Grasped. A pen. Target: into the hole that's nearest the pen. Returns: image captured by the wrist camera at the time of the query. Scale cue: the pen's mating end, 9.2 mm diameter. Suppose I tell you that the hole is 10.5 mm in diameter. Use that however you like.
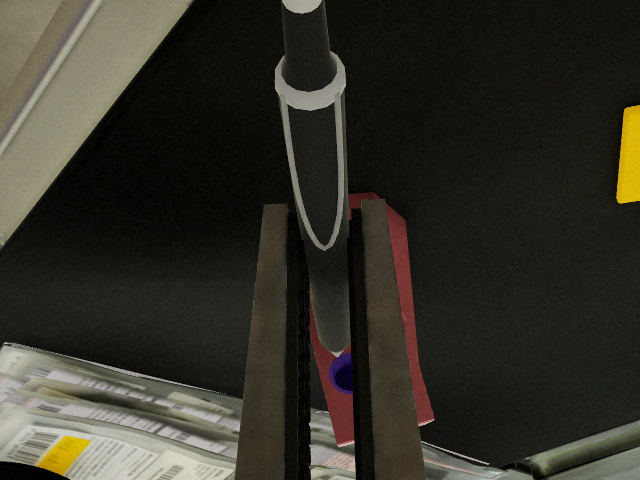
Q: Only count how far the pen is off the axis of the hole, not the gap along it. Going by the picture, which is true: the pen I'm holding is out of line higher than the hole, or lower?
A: higher
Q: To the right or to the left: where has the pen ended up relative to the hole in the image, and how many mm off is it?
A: To the left, 4 mm
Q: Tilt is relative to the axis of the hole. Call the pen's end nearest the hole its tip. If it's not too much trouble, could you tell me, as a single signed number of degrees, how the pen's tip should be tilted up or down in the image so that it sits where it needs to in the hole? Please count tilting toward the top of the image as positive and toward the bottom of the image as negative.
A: +9°
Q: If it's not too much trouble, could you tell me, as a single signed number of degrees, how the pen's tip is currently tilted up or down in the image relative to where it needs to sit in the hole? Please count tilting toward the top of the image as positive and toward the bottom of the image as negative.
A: -9°
